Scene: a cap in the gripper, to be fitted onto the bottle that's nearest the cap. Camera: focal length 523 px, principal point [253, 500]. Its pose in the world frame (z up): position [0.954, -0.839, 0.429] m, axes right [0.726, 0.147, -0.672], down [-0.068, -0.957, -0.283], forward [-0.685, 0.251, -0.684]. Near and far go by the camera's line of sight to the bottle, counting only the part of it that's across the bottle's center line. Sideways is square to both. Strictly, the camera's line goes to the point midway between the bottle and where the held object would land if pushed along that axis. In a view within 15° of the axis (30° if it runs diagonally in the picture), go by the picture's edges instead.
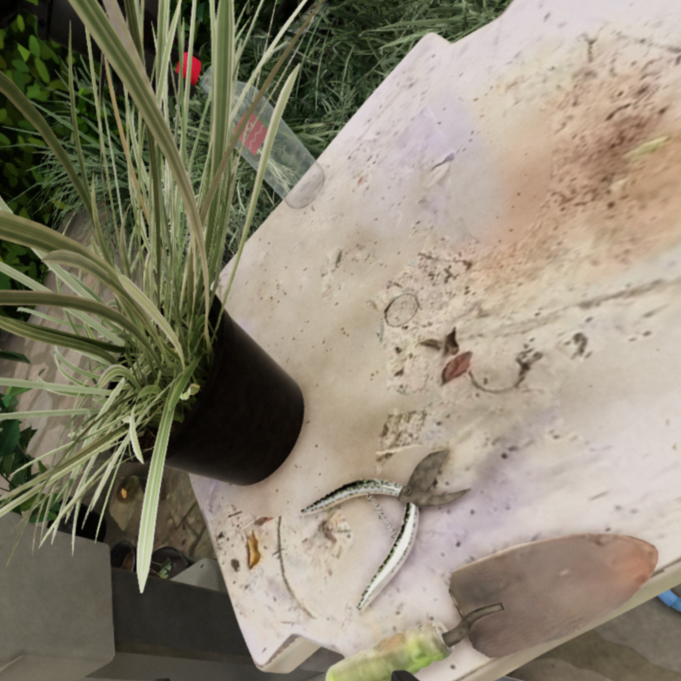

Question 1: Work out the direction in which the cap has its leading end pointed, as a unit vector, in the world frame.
[0.18, 0.13, -0.98]
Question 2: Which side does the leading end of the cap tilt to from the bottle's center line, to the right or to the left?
right
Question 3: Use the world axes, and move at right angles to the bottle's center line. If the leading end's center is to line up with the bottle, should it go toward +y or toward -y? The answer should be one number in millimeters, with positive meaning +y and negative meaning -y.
5
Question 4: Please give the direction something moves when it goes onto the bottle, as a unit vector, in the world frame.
[0.00, 0.00, -1.00]
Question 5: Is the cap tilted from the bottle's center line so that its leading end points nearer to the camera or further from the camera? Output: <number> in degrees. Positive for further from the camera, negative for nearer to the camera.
0.5
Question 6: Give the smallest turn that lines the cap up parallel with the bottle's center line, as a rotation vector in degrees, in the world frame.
[-8, 10, 0]
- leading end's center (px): [193, 77]
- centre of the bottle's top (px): [207, 75]
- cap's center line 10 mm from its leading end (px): [186, 71]
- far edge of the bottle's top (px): [204, 72]
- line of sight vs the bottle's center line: 72.2°
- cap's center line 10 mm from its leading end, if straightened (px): [187, 69]
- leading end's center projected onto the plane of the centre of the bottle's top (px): [200, 84]
